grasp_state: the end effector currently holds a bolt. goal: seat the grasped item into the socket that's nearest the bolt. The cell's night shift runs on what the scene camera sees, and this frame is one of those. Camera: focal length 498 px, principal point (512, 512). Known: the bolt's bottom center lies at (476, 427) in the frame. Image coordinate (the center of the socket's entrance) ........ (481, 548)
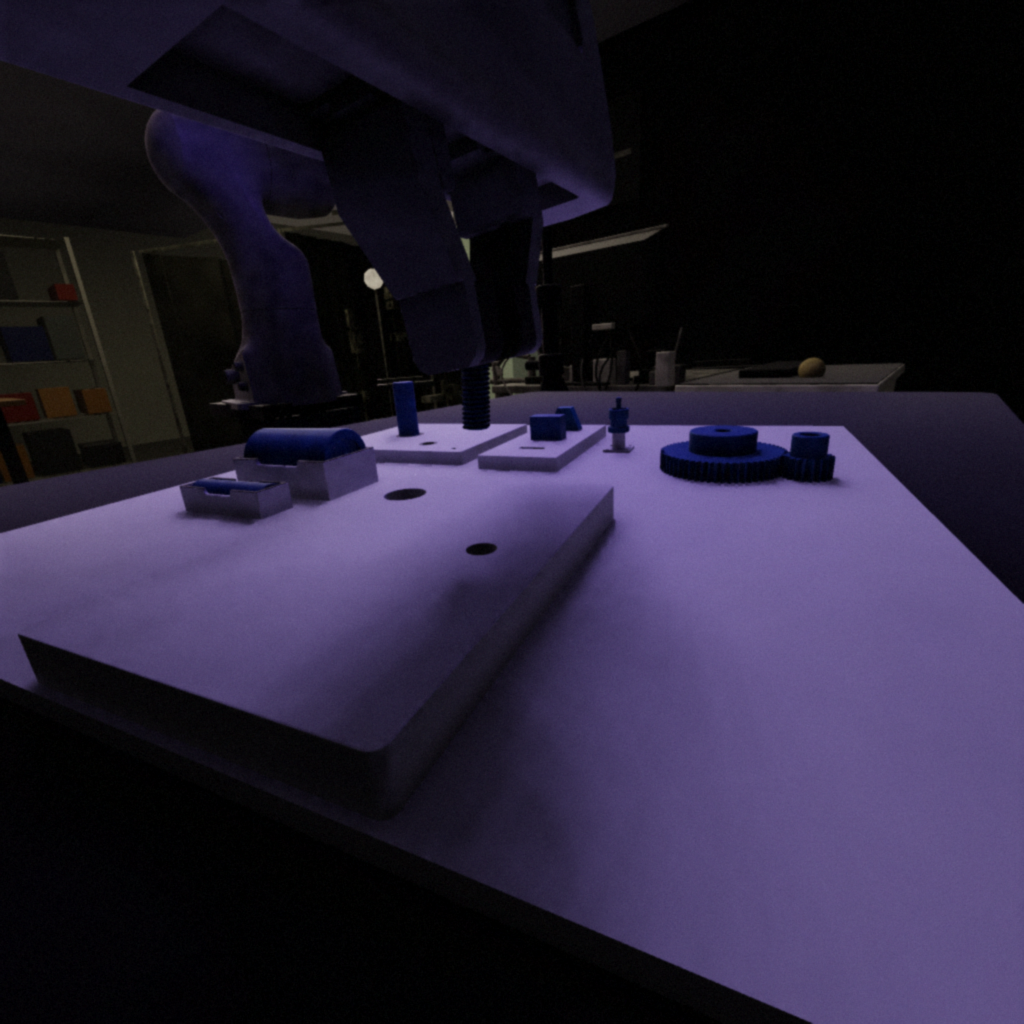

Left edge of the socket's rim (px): (466, 550)
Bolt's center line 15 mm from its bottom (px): (475, 372)
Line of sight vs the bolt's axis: 78°
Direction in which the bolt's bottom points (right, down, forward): [-0.01, 0.93, 0.37]
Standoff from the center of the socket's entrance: 34.1 mm
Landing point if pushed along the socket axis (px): (485, 539)
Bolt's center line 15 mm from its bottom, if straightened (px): (471, 372)

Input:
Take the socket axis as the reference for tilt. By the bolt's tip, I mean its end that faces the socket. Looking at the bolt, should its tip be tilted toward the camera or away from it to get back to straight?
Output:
toward

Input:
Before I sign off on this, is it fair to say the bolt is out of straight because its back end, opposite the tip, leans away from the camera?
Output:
No

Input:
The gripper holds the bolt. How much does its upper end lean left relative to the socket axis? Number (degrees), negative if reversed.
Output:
-4

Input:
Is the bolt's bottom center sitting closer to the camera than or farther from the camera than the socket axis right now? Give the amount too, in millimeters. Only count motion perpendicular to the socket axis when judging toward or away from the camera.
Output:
Farther, 7.2 mm

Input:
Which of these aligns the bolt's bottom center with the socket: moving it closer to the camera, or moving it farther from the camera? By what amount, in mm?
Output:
Closer, 7.2 mm
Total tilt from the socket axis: 5°
